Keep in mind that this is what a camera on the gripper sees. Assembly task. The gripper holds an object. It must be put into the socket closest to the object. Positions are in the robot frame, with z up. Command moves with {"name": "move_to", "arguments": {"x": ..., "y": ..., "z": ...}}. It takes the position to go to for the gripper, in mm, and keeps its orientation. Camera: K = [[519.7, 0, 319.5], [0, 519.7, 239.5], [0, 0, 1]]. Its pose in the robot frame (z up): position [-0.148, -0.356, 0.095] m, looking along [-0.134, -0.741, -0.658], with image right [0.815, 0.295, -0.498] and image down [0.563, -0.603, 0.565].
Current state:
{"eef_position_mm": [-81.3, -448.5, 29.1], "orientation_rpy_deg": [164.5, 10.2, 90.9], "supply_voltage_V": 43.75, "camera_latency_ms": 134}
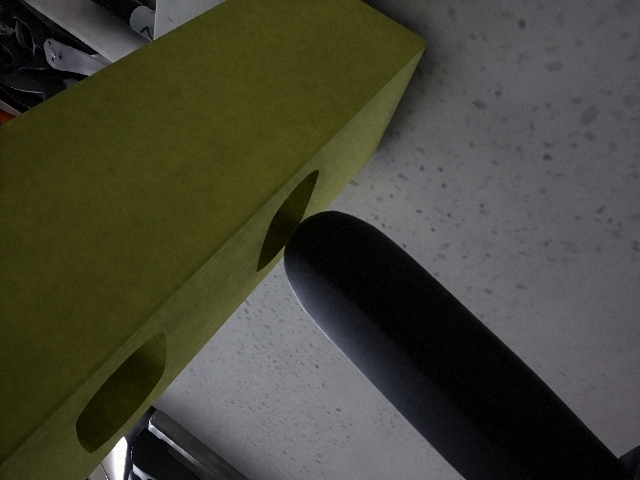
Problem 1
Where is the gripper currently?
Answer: [-81.3, -448.5, 29.1]
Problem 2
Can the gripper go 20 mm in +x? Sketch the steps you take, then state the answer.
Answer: Now at [-81.3, -448.5, 29.1]
Move by [20.0, 0.0, 0.0]
x: -81.3 + 20.0 = -61.3
y: -448.5 + 0.0 = -448.5
z: 29.1 + 0.0 = 29.1
So: {"name": "move_to", "arguments": {"x": -61.3, "y": -448.5, "z": 29.1}}
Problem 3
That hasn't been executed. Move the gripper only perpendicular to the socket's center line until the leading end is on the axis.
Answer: {"name": "move_to", "arguments": {"x": -81.3, "y": -448.1, "z": 29.7}}
